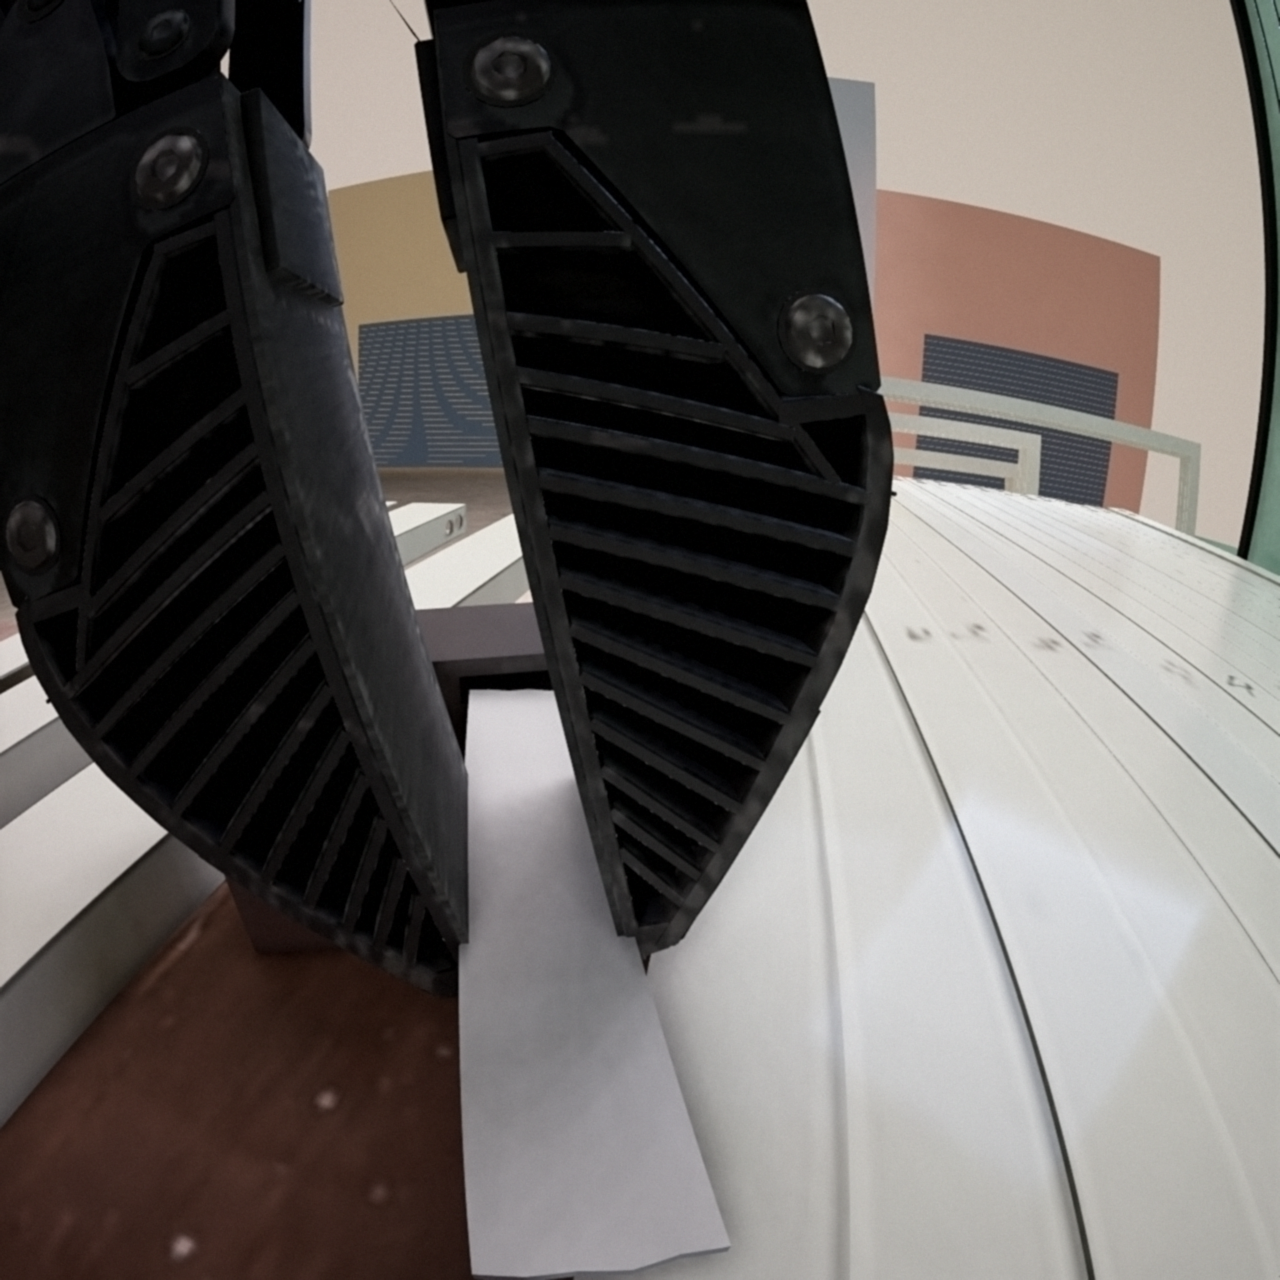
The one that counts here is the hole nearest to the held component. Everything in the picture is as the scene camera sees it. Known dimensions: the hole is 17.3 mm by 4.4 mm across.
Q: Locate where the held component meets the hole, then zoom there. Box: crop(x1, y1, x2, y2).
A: crop(310, 590, 650, 930)
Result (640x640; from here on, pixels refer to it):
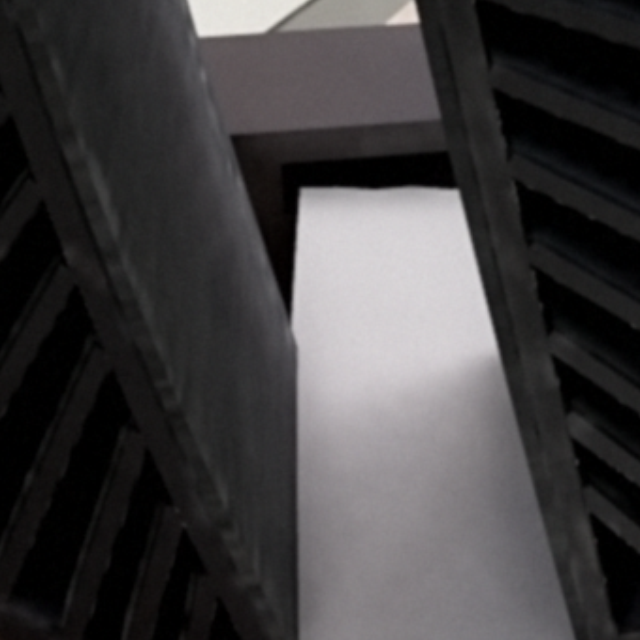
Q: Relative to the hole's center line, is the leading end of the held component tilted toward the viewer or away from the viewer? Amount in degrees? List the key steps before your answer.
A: If it were straight, the held component would be seen about 26° from end-on
It's seen about 25° from end-on
Its tail end leans 26 - 25 = 1° toward the viewer, so its leading end points away from the viewer
So: Away, 1°
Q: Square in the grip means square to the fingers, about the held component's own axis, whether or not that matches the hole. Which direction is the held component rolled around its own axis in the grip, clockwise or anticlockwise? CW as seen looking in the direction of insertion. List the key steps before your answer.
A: Across its leading end, its midline runs from (301, 193) to (485, 193)
Square in the fingers, that would run from (304, 214) to (483, 172)
So it's rolled about 14° clockwise
So: Clockwise
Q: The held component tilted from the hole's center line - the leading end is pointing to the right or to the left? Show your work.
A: Leading end at (393, 193)
30 mm back along its center line: (417, 424)
If it were straight, that would be at (459, 426)
The difference has a component of 40.2 px to the left
At about 18.27 px/mm, that's 40.2 / 18.27 = 2.2 mm
Its tail end leans asin(2.2 / 30) = 4° that way, so its leading end points to the right
So: Right
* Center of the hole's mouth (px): (393, 180)
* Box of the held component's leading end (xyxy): [300, 186, 485, 200]
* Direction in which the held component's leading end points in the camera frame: [-0.20, -0.35, 0.92]
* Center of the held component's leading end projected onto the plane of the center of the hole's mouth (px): (390, 182)
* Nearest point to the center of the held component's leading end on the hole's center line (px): (396, 192)
